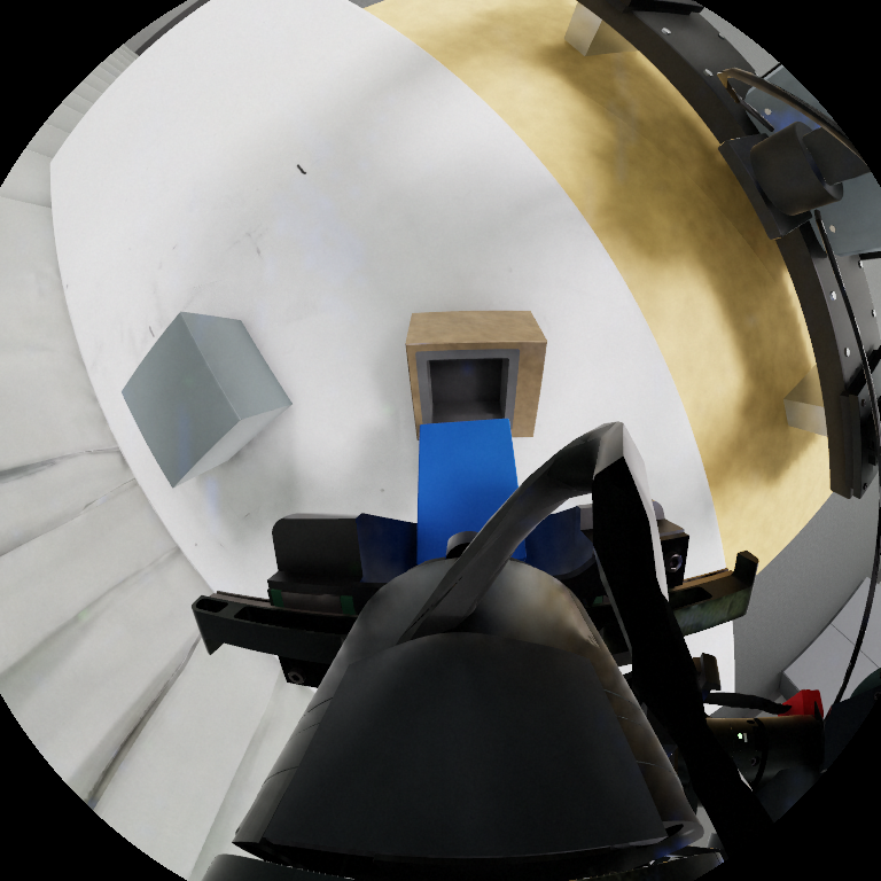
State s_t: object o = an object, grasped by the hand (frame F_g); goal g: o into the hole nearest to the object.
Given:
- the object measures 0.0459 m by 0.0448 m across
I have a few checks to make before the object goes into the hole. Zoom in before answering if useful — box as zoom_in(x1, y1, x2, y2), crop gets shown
zoom_in(340, 260, 620, 540)
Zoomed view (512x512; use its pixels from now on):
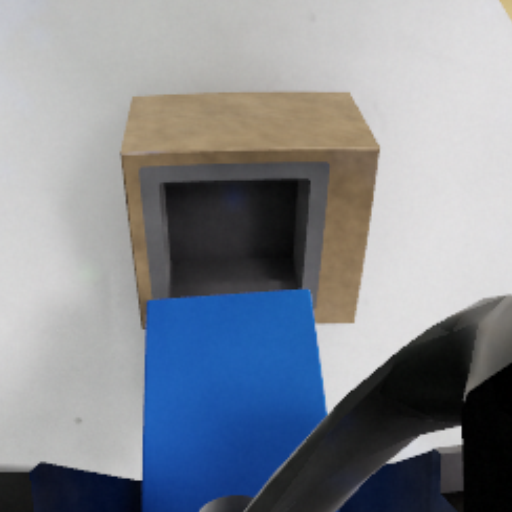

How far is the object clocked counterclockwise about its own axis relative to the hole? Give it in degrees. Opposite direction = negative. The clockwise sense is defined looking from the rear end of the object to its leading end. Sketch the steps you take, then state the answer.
Across its leading end, its midline runs from [158, 343] to [306, 333]
Matched to the hole, that would run from [157, 341] to [306, 336]
So it's rolled about 4° counterclockwise
Final answer: 4

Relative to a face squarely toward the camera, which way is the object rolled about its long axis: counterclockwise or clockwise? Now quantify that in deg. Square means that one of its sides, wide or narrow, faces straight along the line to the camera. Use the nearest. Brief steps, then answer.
Across its leading end, its midline runs from [158, 343] to [306, 333]
Square to the camera, that would run from [157, 343] to [306, 334]
So it's rolled about 1° counterclockwise
Final answer: Counterclockwise, 1°

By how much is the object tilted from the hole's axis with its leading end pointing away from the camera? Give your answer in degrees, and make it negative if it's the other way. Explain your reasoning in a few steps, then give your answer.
If it were straight, the object would be seen about 44° from end-on
It's seen about 57° from end-on
Its rear end leans 57 - 44 = 13° away from the camera, so its leading end points toward the camera
Final answer: -13

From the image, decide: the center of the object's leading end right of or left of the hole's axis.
Left

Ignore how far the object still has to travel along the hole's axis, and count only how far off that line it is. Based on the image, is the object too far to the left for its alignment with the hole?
Yes

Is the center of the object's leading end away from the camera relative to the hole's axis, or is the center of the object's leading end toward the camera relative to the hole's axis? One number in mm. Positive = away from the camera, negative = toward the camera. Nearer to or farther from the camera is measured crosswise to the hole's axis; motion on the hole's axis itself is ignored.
13.8

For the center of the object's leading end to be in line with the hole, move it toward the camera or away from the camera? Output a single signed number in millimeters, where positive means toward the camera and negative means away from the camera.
13.8

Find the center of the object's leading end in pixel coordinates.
[232, 338]

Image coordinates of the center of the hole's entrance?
[235, 243]

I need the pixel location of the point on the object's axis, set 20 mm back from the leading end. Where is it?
[235, 398]

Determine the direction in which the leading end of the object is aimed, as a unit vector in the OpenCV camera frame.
[-0.01, -0.83, 0.55]

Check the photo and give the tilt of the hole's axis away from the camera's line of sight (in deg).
35°

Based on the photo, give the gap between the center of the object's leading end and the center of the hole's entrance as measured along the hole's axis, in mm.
29.3 mm

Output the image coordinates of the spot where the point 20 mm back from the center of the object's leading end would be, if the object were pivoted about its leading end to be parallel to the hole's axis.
[235, 388]
